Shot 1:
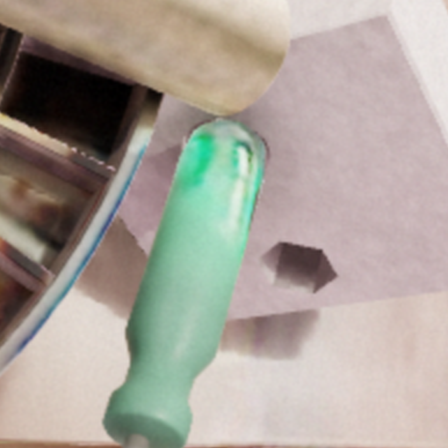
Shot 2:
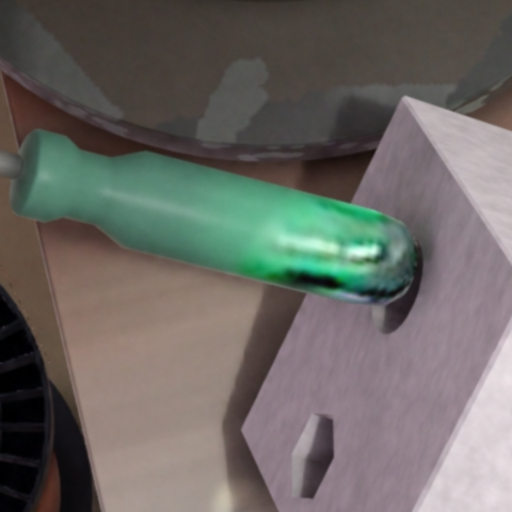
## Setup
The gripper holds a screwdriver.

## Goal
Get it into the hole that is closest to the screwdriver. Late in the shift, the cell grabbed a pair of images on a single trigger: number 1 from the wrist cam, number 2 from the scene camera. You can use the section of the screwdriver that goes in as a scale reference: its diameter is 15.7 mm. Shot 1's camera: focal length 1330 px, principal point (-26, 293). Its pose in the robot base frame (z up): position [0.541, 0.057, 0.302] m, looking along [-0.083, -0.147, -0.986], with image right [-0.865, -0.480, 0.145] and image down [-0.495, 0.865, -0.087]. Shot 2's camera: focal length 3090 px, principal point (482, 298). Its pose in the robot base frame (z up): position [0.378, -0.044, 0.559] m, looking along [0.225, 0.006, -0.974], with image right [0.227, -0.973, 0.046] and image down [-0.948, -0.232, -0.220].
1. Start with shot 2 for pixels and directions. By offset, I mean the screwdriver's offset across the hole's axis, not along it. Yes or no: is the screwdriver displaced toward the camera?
Yes
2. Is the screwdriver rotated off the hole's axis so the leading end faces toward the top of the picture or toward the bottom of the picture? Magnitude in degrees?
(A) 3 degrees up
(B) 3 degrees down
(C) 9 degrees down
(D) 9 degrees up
A
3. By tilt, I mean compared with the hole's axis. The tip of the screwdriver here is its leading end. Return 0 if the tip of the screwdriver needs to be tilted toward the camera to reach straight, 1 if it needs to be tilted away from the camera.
1
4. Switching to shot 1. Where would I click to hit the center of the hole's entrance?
(225, 151)
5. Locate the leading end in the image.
(230, 137)
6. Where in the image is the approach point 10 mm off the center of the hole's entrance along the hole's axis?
(214, 188)
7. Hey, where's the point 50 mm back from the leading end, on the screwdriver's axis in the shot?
(166, 357)
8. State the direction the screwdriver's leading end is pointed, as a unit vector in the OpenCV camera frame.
[0.31, -0.80, 0.51]
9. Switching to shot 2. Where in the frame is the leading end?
(404, 267)
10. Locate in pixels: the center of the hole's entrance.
(397, 285)
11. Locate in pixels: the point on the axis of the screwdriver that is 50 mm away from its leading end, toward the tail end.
(117, 196)
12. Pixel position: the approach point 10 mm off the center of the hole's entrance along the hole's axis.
(344, 269)
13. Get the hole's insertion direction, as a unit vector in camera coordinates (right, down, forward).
[0.85, 0.26, 0.45]
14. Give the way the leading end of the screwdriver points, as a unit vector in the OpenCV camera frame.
[0.89, 0.22, 0.39]
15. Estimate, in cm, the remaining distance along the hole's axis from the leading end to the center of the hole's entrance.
0.2 cm
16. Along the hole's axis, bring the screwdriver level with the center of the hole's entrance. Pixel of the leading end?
(415, 270)
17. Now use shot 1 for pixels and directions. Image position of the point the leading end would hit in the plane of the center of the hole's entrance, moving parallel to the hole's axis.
(233, 129)
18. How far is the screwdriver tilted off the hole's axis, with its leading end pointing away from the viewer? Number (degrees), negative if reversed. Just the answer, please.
-5
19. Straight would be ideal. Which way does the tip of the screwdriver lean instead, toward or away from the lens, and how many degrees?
Toward the lens, 5°
